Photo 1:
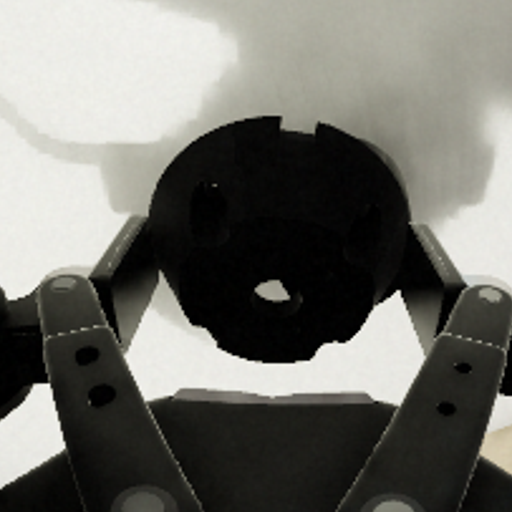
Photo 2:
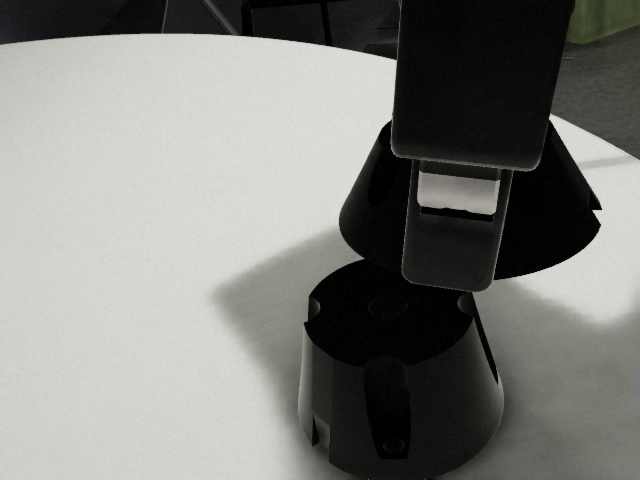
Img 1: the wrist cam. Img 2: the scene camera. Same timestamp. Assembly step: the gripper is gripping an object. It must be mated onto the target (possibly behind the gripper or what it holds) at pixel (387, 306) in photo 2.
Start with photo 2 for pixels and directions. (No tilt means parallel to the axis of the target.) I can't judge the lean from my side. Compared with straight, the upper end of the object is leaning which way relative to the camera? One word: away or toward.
away

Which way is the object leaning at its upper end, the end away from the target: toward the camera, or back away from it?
Back away from it

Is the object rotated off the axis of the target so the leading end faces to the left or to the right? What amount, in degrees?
1 degree left

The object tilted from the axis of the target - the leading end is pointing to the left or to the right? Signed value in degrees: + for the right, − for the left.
-1

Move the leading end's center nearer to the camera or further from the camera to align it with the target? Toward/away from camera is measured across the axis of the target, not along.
Nearer

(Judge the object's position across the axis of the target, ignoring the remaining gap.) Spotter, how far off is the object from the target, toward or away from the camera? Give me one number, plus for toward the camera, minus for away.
-22 mm

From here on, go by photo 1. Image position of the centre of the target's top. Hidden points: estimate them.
(349, 263)

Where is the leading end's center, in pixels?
(278, 241)

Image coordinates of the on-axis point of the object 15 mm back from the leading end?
(277, 275)

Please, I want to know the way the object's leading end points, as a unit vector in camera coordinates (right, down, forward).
[-0.02, -0.45, 0.90]

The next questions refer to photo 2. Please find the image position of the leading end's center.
(466, 210)

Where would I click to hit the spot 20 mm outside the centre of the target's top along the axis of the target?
(380, 248)

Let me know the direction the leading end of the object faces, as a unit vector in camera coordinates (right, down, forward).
[0.12, 0.86, 0.50]

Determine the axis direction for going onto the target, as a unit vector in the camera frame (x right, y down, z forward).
[0.15, 0.81, 0.57]

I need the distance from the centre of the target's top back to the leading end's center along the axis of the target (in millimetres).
15

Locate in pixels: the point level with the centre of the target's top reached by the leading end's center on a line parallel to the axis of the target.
(467, 251)

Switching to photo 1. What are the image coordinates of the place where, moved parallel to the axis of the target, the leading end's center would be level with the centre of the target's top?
(274, 213)
